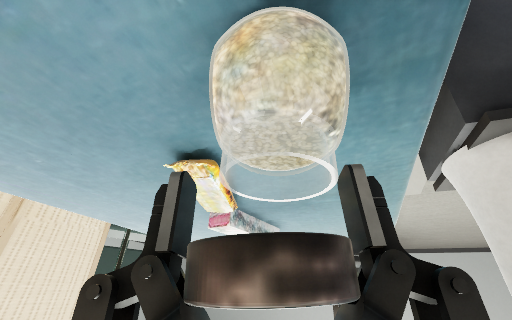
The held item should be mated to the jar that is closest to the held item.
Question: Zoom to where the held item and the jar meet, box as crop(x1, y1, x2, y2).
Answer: crop(80, 60, 340, 320)
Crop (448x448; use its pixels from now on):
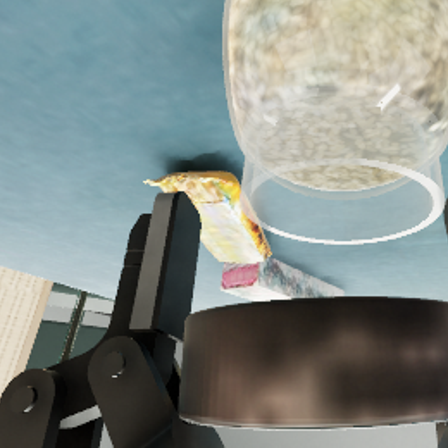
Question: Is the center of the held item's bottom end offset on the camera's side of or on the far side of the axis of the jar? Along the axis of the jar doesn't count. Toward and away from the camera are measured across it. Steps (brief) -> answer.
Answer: Leading end at (324, 317), jar at (339, 210)
Gap along the axis ≈ 32.8 mm
Pushed straight on, it lands at (326, 196)
Its miss has a component of 13.5 px towards the camera
Scale that way ≈ 1.45 px/mm
Offset = 13.5 / 1.45 = 9.3 mm
Answer: camera's side
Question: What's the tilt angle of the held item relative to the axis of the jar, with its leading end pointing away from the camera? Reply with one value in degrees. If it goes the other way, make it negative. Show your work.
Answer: If it were straight, the held item would be seen about 80° from end-on
It's seen about 84° from end-on
Its back end leans 84 - 80 = 4° away from the camera, so its leading end points towards the camera
Answer: -4
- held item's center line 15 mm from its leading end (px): (327, 386)
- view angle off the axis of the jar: 66°
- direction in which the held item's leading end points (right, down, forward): [-0.03, -0.90, 0.43]
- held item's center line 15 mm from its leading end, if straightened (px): (323, 386)
